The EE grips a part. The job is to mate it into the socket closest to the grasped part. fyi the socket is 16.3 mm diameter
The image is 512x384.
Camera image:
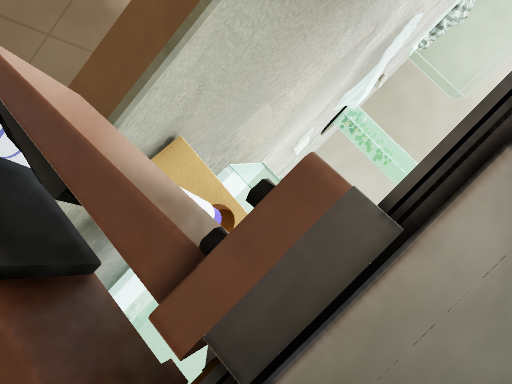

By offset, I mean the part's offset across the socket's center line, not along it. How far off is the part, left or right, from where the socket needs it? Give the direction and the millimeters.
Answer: 2.1 mm left
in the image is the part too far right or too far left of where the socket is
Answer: too far left
